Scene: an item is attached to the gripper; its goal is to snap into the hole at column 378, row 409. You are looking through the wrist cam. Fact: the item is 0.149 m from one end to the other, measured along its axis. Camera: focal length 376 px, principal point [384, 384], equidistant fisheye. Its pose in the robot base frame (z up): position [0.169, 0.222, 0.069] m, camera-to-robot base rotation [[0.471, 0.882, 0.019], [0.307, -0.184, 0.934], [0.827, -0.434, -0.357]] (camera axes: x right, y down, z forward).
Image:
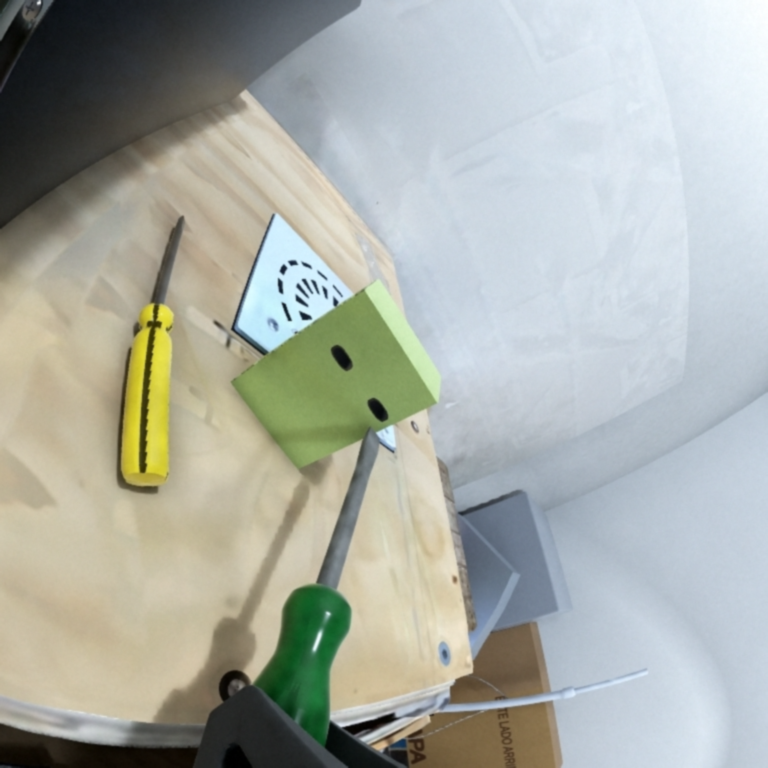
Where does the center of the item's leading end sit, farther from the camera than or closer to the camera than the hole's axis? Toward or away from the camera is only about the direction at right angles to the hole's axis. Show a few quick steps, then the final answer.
Leading end at [374, 432], hole at [378, 409]
Gap along the axis ≈ 2.3 mm
Pushed straight in, it lands at [375, 430]
Its miss has a component of 19.6 px farther from the camera
Scale that way ≈ 2.03 px/mm
Offset = 19.6 / 2.03 = 9.7 mm
So: farther
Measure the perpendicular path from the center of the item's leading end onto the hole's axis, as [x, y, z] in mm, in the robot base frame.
[-7.4, -2.0, 6.3]
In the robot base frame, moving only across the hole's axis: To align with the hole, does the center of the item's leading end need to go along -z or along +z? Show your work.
Move right ≈ -2.2 mm, along [0.76, 0.20, 0.62]
Move farther from the camera ≈ -9.7 mm, along [0.60, 0.16, -0.79]
z: -2.2 × 0.62 + -9.7 × -0.79 = 6.3 mm
So: +z
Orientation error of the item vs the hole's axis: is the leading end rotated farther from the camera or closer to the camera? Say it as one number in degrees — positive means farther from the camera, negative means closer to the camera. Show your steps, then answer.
If it were straight, the item would be seen about 34° from end-on
It's seen about 37° from end-on
Its back end leans 37 - 34 = 3° farther from the camera, so its leading end points closer to the camera
So: -3
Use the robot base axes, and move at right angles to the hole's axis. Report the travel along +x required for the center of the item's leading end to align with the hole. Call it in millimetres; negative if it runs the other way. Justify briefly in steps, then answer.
Move right ≈ -2.2 mm, along [0.76, 0.20, 0.62]
Move farther from the camera ≈ -9.7 mm, along [0.60, 0.16, -0.79]
x: -2.2 × 0.76 + -9.7 × 0.6 = -7.5 mm
So: -7.5
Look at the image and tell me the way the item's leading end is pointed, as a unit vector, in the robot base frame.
[-0.32, 0.95, 0.03]
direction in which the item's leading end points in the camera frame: [0.16, -0.47, 0.87]
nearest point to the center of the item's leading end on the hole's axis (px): [377, 412]
